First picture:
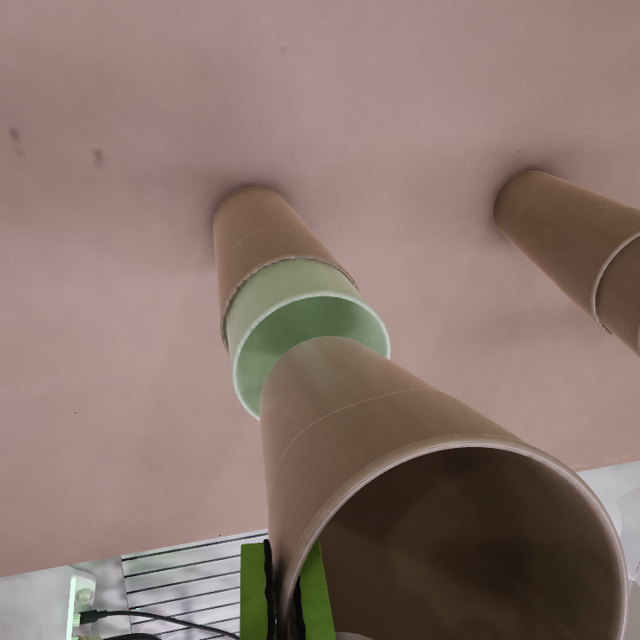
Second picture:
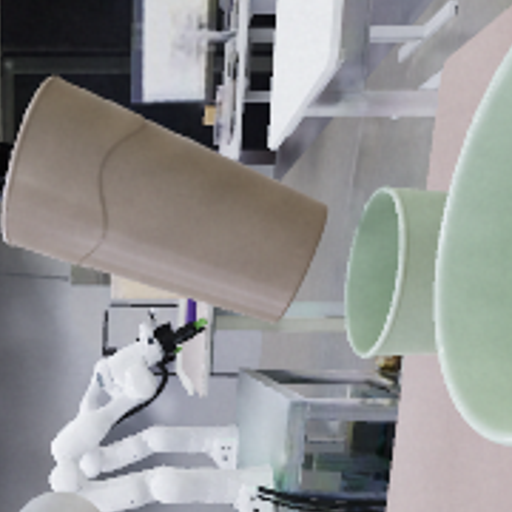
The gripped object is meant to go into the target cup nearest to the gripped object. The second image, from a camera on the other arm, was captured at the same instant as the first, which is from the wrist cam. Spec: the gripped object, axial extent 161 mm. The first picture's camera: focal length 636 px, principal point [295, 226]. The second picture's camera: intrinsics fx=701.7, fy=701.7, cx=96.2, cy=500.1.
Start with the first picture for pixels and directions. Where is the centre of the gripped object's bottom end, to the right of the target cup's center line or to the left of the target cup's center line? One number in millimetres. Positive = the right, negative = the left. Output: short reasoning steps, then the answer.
Leading end at [327, 402], target cup at [313, 365]
Gap along the axis ≈ 37.1 mm
Pushed straight in, it lands at [309, 359]
Its miss has a component of 2.2 px to the left
Scale that way ≈ 1.85 px/mm
Offset = 2.2 / 1.85 = 1.2 mm
=> -1.2

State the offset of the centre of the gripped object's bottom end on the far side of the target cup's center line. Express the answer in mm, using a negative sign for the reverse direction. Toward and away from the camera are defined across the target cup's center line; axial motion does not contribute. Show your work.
The first picture: leading end at [327, 402], target cup at [313, 365]
The second picture: leading end at [301, 266], target cup at [370, 275]
Let g be the gap along the axis, d the offset away from the first picture's camera, and s the offset to the right in the first picture
s ≈ -1.2 mm
In the first picture it looks 18.8 mm out along the axis: 0.61 g + 0.79 d = 18.8
In the second picture it looks 36.4 mm out along the axis: 0.96 g - 0.11 d - 0.27 s = 36.4
Solving: g = 37.0 mm, d = -4.8 mm
=> -4.8

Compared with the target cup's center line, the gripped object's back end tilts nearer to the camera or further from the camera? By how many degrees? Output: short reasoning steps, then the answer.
If it were straight, the gripped object would be seen about 41° from end-on
It's seen about 22° from end-on
Its back end leans 41 - 22 = 19° nearer to the camera, so its leading end points further from the camera
=> 19° nearer
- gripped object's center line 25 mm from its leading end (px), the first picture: [338, 420]
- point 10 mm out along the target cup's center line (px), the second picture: [351, 274]
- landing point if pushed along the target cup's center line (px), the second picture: [369, 267]
